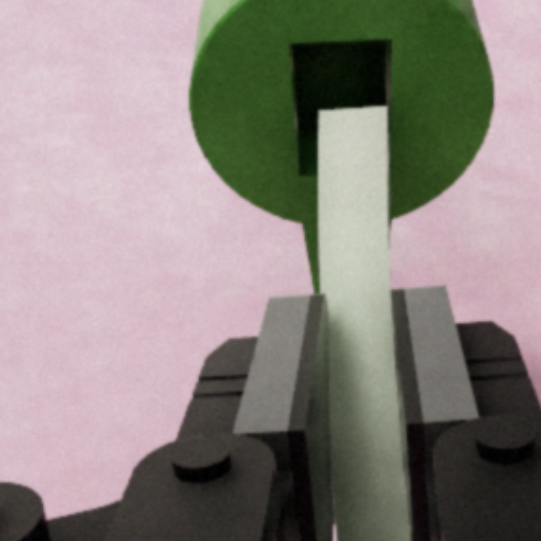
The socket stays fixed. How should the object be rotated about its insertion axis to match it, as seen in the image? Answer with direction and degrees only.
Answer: clockwise 2 degrees
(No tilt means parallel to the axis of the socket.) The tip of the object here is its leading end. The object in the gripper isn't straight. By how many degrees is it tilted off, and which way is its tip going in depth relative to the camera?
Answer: 15°, tip toward the camera
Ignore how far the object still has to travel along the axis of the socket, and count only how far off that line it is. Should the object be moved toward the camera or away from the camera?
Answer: toward the camera
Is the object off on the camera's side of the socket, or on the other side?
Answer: the other side
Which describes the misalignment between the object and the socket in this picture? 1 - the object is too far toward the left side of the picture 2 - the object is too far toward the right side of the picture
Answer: 2
